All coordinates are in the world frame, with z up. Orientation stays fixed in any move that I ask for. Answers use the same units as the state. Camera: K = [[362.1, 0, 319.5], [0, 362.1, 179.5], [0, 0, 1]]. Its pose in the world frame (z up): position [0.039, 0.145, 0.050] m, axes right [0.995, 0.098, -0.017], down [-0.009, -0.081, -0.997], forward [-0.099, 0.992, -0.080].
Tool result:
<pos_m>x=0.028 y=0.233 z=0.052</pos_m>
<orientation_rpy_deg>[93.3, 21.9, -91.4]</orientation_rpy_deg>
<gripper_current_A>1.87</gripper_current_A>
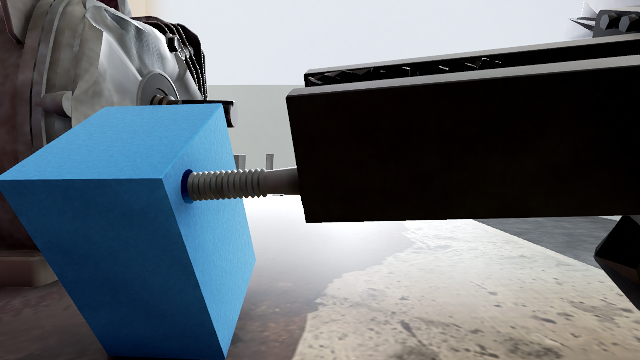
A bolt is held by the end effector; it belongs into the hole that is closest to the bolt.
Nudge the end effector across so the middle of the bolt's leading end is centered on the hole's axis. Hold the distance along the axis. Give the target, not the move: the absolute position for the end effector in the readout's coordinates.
x=0.028 y=0.234 z=0.052
